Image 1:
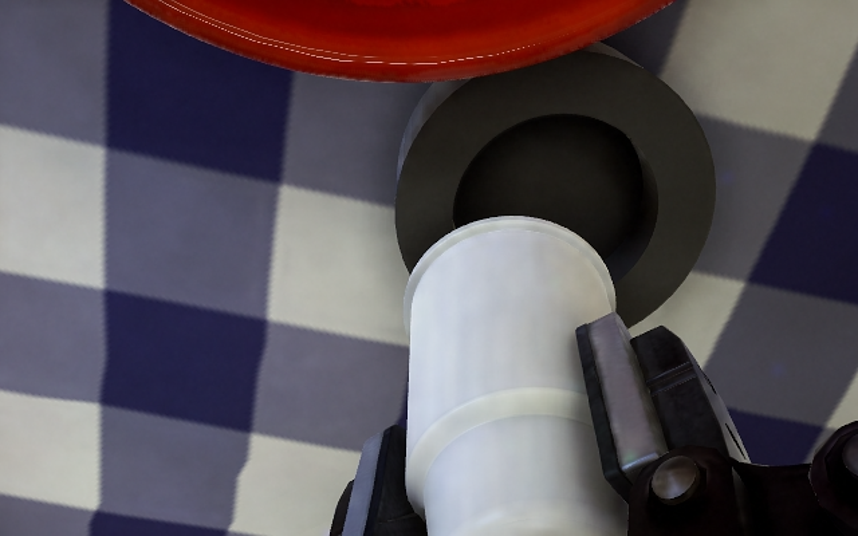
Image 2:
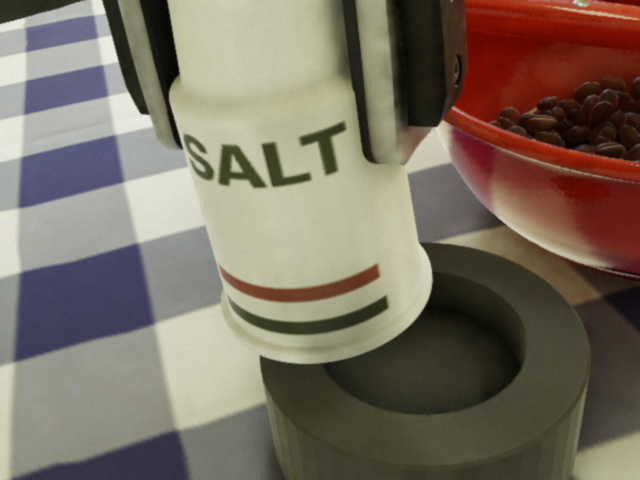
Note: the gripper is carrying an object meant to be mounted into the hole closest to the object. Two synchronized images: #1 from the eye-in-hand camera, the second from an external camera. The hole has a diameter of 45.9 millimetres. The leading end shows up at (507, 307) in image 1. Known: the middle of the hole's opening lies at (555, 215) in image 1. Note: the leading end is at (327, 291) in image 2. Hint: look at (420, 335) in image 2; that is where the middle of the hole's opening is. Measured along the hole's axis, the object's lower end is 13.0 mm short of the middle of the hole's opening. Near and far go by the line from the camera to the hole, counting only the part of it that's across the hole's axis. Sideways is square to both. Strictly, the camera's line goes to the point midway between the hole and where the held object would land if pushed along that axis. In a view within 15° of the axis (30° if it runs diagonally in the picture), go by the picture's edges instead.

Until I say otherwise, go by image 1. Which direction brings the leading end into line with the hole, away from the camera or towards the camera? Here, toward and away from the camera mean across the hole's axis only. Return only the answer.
towards
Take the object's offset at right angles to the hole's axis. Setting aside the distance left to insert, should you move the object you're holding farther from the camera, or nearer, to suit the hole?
Nearer
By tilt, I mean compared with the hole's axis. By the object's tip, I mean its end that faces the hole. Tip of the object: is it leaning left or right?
Right.
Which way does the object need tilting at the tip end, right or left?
Left
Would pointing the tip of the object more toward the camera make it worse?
Yes
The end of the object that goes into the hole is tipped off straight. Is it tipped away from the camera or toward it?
toward
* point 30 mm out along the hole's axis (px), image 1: (582, 274)
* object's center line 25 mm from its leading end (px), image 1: (517, 380)
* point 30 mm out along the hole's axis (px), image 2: (418, 223)
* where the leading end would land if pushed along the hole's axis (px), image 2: (331, 335)
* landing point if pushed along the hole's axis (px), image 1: (501, 280)
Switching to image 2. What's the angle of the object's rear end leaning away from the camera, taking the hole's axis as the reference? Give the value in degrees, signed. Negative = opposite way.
-1
